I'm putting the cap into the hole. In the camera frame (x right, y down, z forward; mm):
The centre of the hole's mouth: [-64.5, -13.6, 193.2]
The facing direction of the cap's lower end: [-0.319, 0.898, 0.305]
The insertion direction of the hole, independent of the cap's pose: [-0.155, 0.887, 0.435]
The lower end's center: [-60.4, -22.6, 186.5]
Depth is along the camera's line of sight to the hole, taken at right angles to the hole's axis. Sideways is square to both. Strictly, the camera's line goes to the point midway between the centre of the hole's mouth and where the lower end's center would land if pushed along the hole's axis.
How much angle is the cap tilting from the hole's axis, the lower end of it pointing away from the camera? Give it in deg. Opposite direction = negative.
-4
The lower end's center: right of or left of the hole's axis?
Right
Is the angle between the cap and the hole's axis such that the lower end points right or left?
Left
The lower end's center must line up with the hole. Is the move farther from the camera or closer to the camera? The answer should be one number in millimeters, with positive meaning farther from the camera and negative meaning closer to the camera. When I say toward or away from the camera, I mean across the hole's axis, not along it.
2.7
